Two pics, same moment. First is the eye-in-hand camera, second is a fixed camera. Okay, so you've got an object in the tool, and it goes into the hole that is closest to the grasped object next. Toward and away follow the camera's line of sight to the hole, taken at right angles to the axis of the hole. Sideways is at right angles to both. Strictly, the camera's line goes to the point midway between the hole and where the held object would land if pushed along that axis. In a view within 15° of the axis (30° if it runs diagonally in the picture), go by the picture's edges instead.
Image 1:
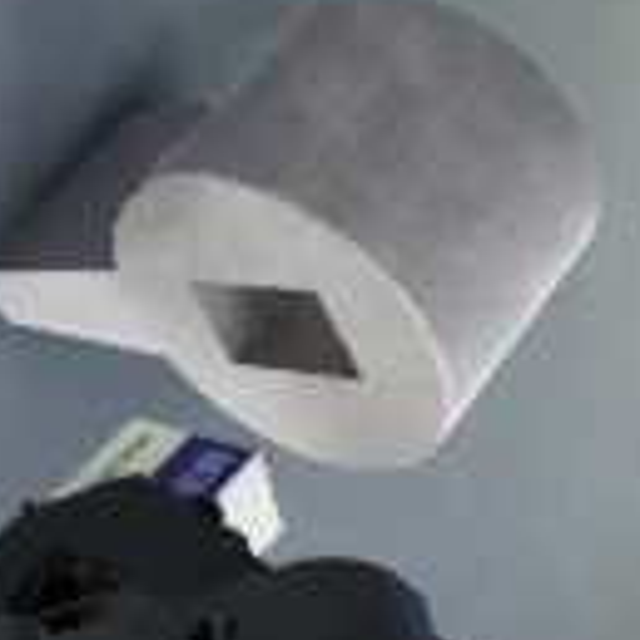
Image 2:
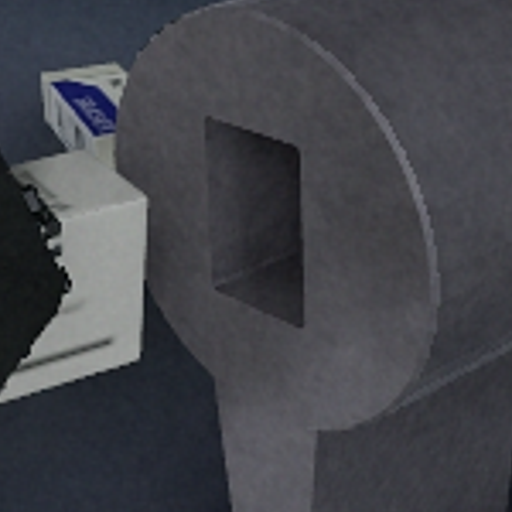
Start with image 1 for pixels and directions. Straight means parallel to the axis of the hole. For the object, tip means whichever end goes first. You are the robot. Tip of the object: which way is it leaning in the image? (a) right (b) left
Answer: a
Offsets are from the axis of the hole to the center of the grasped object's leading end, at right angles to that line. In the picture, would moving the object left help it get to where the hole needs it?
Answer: Yes
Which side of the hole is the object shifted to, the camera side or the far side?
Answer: The camera side, 1.6 mm.
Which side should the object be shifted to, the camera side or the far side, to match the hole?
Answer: The far side, 1.6 mm.
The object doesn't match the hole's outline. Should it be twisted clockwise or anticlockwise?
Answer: anticlockwise
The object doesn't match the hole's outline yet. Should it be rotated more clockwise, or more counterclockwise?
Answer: It should be rotated more counterclockwise.
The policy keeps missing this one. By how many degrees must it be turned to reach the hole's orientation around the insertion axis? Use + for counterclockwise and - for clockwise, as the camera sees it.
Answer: 8°
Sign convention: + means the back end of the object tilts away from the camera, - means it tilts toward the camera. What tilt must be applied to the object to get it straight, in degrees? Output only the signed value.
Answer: +6
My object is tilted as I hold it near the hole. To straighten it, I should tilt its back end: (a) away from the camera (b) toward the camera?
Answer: a
